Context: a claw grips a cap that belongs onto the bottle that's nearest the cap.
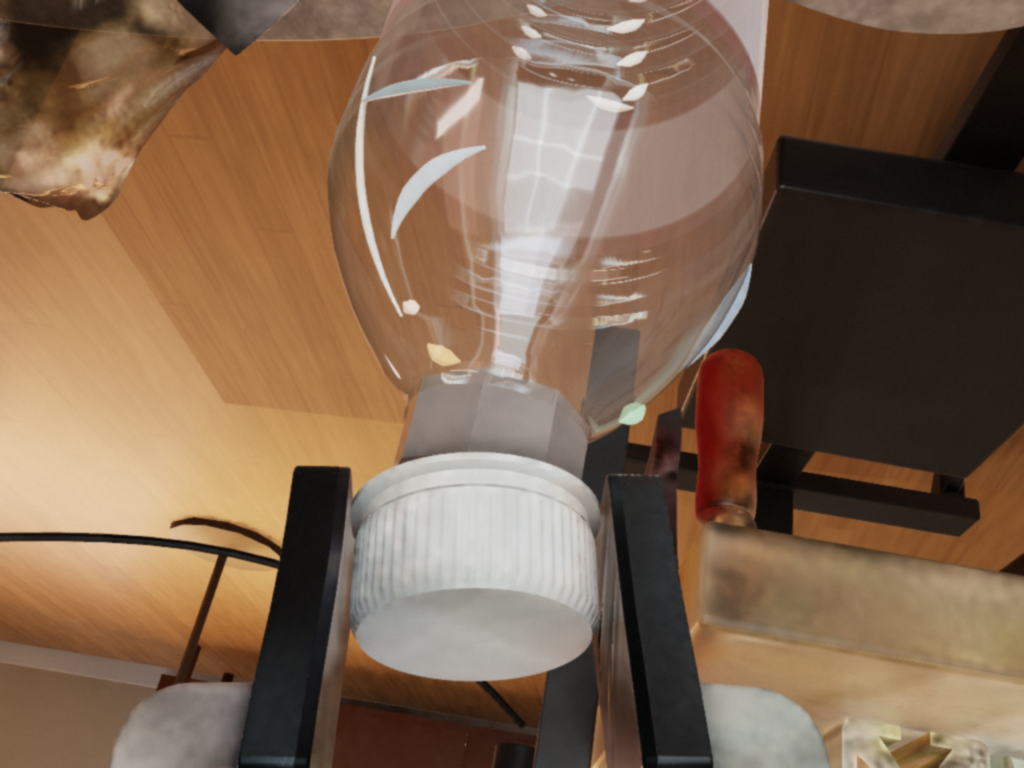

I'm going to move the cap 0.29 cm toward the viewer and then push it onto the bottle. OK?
No. That move goes the wrong way. Swing the cap's back end 10 degrees to the left and 7 degrees away from the viewer, pivoting on its leading end. Shift the cap 0.29 cm away from the viewer. Then guide it straight on.

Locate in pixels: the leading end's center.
(475, 517)

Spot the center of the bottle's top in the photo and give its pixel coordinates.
(480, 497)

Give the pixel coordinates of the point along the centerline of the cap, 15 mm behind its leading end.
(474, 633)

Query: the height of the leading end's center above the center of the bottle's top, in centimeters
0.41 cm

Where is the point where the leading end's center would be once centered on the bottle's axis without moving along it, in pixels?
(474, 526)

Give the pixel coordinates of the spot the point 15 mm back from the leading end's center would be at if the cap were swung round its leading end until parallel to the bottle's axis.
(450, 636)

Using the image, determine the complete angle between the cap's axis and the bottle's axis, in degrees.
12 degrees
